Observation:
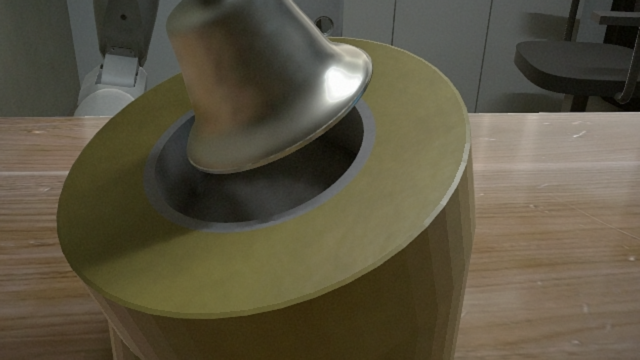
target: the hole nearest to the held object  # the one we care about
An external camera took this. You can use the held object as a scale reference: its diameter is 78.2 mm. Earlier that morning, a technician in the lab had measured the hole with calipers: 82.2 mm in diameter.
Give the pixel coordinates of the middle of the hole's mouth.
(257, 144)

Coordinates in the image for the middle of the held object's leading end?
(278, 107)

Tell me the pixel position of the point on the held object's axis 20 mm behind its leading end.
(253, 63)

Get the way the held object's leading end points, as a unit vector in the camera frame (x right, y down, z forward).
[0.42, 0.75, 0.51]

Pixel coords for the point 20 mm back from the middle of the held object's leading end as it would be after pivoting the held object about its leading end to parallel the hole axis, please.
(265, 62)

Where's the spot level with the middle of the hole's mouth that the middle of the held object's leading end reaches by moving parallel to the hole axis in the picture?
(285, 128)

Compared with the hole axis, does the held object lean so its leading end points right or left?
right

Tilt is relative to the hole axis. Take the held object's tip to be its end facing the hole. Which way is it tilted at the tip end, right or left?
right

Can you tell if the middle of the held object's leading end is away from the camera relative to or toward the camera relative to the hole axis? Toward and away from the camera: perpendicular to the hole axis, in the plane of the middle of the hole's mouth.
away

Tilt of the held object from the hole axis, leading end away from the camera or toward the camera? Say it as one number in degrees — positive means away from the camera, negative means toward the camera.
-10

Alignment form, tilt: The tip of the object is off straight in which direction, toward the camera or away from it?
The tip is off straight by 10° toward the camera.
